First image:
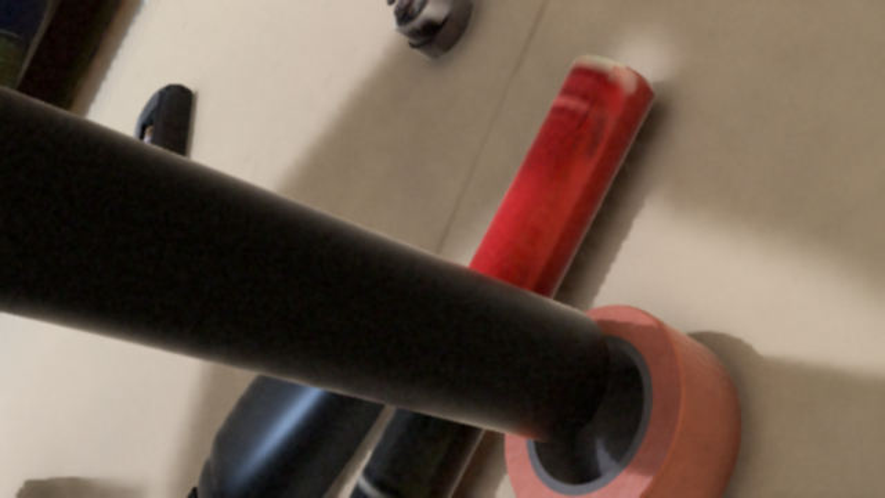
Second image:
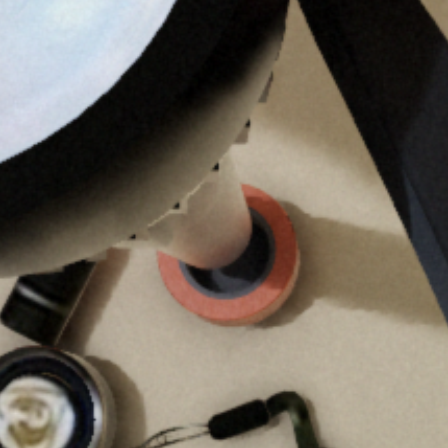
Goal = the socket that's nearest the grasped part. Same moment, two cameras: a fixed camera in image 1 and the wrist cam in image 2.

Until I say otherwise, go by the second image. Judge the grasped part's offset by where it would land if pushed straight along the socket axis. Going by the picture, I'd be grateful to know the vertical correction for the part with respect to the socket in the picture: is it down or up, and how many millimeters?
Down, 6.9 mm
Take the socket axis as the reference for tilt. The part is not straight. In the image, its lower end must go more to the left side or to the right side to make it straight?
right
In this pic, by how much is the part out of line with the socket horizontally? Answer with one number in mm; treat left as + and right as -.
+4.8 mm
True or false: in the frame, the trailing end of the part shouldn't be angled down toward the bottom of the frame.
True
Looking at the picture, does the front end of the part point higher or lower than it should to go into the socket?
higher
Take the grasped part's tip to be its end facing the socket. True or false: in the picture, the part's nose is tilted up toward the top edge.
True
